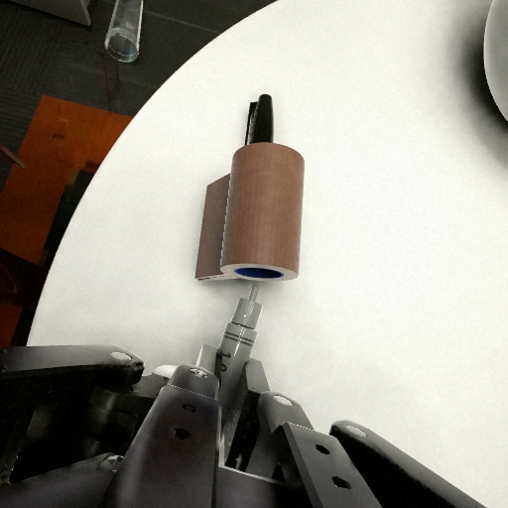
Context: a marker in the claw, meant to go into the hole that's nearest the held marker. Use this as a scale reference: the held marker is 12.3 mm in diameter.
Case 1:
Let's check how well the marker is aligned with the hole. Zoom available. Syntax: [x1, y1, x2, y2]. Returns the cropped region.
[160, 240, 350, 430]
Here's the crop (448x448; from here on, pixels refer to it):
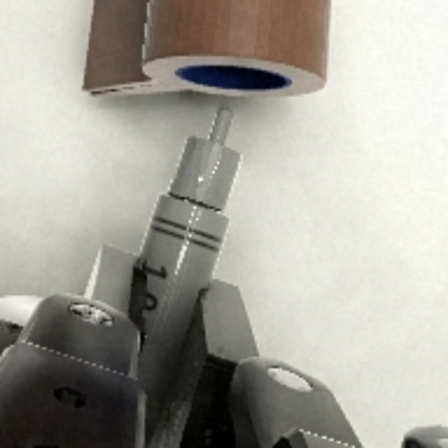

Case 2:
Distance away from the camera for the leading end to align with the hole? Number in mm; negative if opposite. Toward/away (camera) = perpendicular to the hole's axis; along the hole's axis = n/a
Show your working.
Leading end at [227, 108], hole at [233, 78]
Gap along the axis ≈ 5.6 mm
Pushed straight in, it lands at [230, 75]
Its miss has a component of 3.1 px closer to the camera
Scale that way ≈ 1.25 px/mm
Offset = 3.1 / 1.25 = 2.5 mm
So: 2.5

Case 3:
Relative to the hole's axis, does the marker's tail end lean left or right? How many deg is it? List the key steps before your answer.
Leading end at [227, 108]
30 mm back along its center line: [167, 290]
If it were straight, that would be at [211, 299]
The difference has a component of 44.6 px left
At about 6.43 px/mm, that's 44.6 / 6.43 = 6.9 mm
Its tail end leans asin(6.9 / 30) = 13° that way, so its leading end points right
So: 13° left

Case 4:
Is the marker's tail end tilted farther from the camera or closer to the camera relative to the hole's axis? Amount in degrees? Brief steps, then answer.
If it were straight, the marker would be seen about 80° from end-on
It's seen about 80° from end-on
Its tail end leans 80 - 80 = 0°
So: 0°

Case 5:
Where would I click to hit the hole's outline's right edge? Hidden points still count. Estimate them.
[286, 83]

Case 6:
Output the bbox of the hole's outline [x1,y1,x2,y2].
[180, 65, 287, 89]

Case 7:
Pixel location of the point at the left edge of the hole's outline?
[180, 73]

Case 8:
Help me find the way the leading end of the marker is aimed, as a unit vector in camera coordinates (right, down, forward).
[0.31, -0.92, 0.25]

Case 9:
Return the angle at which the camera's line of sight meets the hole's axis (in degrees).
78
